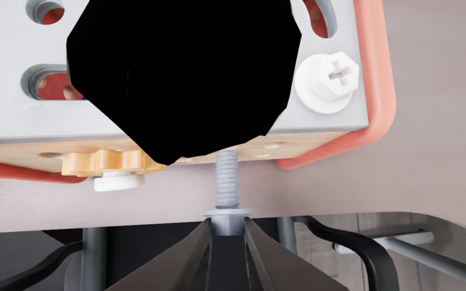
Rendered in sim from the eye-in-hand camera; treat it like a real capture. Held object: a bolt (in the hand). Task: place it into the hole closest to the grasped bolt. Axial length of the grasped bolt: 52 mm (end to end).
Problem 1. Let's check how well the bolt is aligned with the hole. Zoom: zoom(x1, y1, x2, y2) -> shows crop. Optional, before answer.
zoom(170, 130, 290, 250)
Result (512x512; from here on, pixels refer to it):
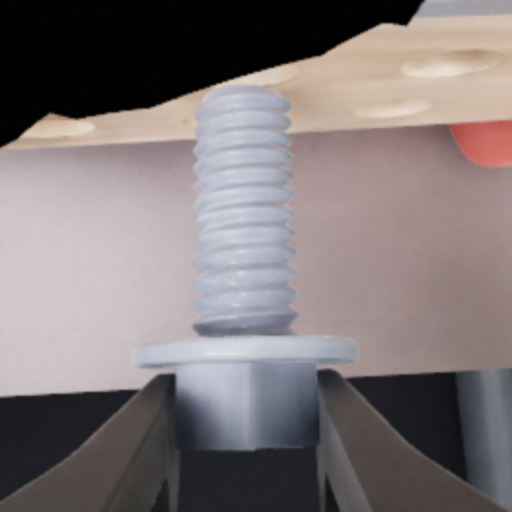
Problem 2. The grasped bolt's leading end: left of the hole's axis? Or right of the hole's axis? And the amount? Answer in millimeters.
0.2 mm left
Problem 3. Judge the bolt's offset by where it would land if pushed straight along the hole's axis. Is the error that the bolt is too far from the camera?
Yes
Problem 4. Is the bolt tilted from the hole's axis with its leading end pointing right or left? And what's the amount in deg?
4° right
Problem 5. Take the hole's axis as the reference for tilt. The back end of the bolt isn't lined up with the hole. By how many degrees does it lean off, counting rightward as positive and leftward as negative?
-4°
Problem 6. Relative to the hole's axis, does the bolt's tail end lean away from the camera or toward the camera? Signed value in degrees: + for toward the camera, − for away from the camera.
7
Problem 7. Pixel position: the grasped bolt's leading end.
(245, 97)
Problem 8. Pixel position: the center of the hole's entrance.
(244, 75)
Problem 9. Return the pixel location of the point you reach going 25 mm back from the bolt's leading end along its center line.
(247, 250)
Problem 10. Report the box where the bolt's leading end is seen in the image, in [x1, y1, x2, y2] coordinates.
[201, 81, 288, 112]
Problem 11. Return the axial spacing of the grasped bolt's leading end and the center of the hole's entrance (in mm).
2.8
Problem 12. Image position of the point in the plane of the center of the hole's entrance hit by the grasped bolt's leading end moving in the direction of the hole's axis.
(243, 81)
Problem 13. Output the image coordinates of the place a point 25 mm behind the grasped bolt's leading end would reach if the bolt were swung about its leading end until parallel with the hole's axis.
(257, 251)
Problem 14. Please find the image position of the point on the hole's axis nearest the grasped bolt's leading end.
(246, 92)
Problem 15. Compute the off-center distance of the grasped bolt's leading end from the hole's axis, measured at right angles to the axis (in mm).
3.9
